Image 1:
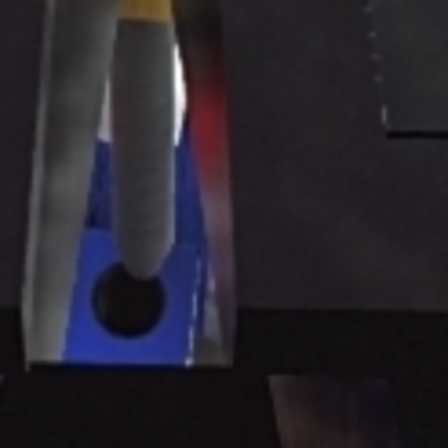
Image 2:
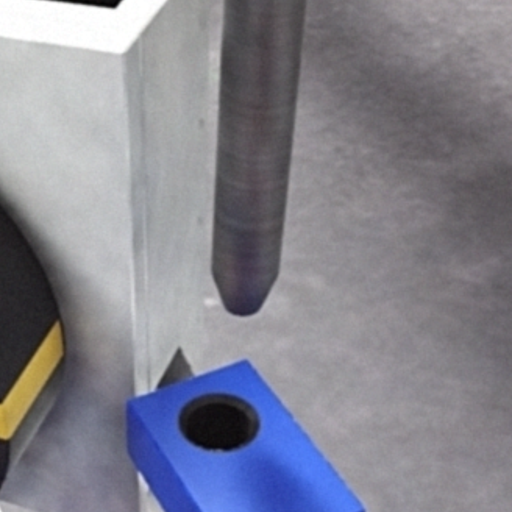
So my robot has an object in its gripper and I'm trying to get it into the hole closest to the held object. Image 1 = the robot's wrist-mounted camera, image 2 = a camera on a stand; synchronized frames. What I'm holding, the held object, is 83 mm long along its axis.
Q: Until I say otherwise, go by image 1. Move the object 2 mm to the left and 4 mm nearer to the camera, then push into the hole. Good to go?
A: No. That move goes the wrong way. Shift the object 2 mm to the left and 4 mm further from the camera. Then push it straight in.
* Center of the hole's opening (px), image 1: (128, 299)
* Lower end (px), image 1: (143, 261)
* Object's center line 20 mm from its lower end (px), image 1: (142, 155)
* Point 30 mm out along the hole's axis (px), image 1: (125, 150)
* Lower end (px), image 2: (242, 305)
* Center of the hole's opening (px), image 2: (218, 422)
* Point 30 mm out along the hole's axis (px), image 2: (233, 208)
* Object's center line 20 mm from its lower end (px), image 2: (254, 144)
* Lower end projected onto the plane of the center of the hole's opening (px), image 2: (234, 399)
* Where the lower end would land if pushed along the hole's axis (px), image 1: (144, 330)
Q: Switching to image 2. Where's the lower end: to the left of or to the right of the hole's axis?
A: Right
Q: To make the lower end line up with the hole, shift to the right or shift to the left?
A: Left
